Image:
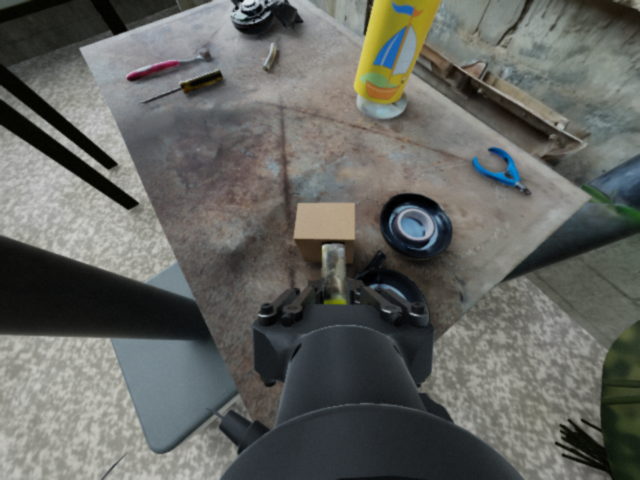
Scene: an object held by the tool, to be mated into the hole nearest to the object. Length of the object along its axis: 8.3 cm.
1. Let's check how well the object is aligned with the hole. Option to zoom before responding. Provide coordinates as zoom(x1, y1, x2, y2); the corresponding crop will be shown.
zoom(270, 210, 380, 320)
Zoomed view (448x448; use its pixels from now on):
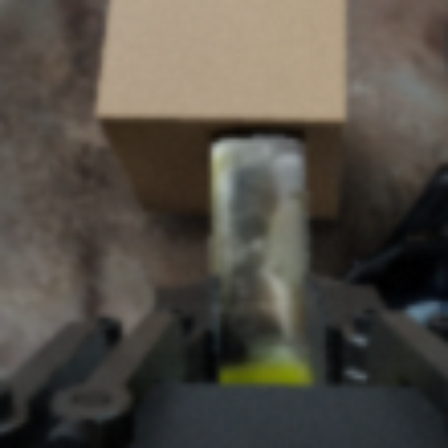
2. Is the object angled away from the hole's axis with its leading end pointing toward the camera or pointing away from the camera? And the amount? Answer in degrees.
away, 7°
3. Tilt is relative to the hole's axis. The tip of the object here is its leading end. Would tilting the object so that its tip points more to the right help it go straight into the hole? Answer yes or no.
yes
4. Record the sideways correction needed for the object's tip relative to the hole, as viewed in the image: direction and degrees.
Right, 4°
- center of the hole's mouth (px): [257, 138]
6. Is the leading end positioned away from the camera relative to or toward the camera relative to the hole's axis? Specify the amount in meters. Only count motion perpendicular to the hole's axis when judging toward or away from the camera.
Hard to tell from this view: probably between 0.007 m toward and 0.005 m away. I'd look again from closer, or from another side.
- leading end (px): [256, 146]
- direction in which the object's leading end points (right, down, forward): [0.00, -0.85, 0.52]
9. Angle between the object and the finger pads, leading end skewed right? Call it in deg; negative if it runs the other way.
0
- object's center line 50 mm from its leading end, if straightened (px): [248, 333]
